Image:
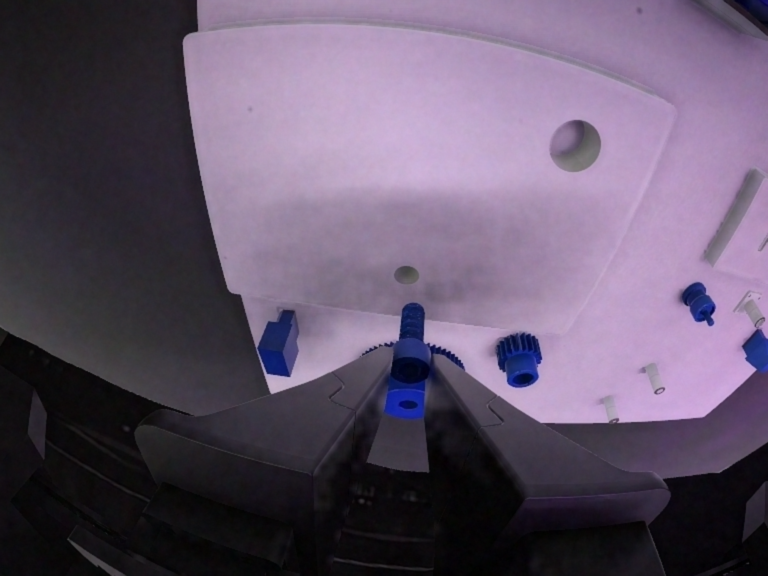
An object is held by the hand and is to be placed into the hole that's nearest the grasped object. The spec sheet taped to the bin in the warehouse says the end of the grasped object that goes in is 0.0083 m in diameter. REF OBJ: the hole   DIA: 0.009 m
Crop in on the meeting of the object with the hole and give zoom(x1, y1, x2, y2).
zoom(320, 230, 500, 410)
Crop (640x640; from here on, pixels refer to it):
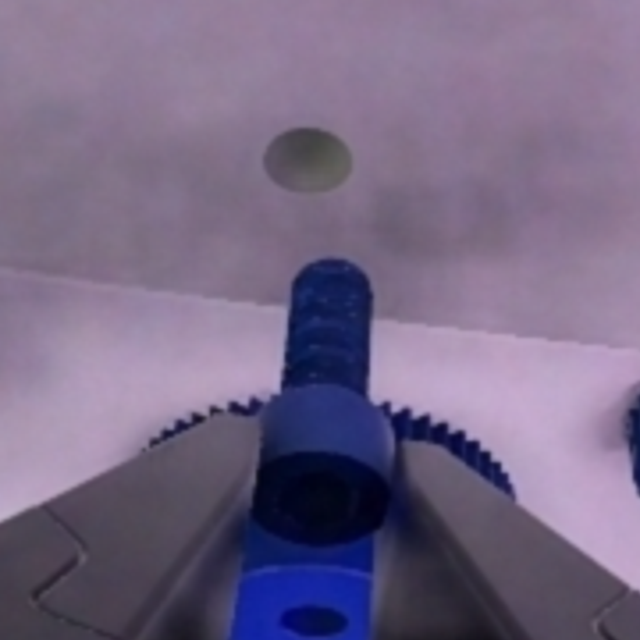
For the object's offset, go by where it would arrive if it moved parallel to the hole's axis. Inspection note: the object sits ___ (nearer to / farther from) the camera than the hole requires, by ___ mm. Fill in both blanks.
Farther from, 8.5 mm
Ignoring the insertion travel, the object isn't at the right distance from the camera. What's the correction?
Bring it closer to the camera.
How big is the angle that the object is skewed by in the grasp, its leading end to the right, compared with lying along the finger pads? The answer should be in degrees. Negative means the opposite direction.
-2
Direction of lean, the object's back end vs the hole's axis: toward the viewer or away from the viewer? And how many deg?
Toward, 7°
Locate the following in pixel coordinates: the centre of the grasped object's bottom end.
[332, 289]
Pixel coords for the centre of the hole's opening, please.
[308, 163]
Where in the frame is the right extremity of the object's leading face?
[373, 292]
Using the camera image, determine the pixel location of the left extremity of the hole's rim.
[264, 160]
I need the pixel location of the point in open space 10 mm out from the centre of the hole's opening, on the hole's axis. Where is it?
[302, 231]
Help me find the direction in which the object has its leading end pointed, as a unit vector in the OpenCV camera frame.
[0.09, -0.58, 0.81]
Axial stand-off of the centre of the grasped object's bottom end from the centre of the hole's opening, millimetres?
9.5 mm
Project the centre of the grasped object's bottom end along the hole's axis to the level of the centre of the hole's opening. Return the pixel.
[335, 224]
